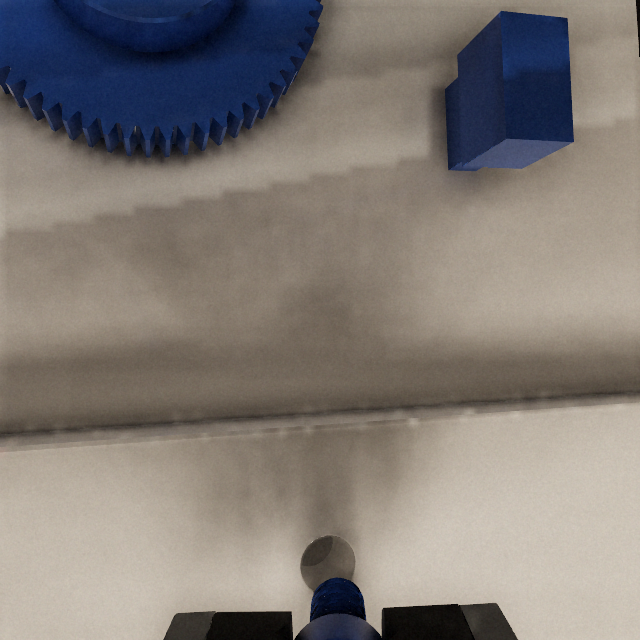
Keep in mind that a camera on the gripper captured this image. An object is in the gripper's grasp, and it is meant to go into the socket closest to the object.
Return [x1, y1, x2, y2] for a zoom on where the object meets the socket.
[250, 450, 440, 640]
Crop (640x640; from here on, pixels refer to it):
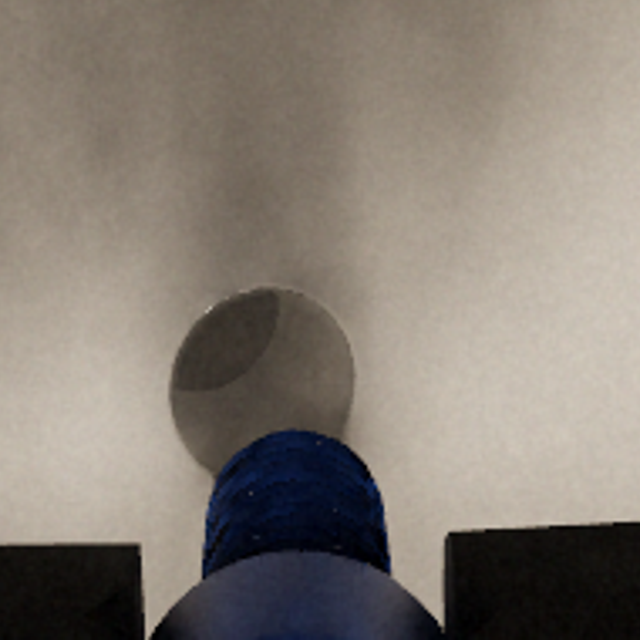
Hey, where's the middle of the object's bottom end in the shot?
(295, 515)
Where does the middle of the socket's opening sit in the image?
(264, 386)
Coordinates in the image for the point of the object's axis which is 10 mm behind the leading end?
(297, 605)
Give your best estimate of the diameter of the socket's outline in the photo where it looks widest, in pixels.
195
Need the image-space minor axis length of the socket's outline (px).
176
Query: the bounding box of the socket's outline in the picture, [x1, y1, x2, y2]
[173, 291, 352, 482]
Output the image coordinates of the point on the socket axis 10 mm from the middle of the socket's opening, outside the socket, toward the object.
(322, 456)
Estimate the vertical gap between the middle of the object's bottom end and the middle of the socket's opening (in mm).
3.3
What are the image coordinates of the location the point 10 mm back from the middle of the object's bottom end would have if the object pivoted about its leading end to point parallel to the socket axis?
(358, 602)
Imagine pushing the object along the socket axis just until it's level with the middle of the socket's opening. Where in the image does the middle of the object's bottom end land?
(276, 490)
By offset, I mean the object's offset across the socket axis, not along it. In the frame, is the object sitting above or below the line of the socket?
Below
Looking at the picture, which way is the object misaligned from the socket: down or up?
Down
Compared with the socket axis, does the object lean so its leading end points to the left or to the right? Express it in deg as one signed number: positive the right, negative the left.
15
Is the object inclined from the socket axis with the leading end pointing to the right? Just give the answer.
Yes
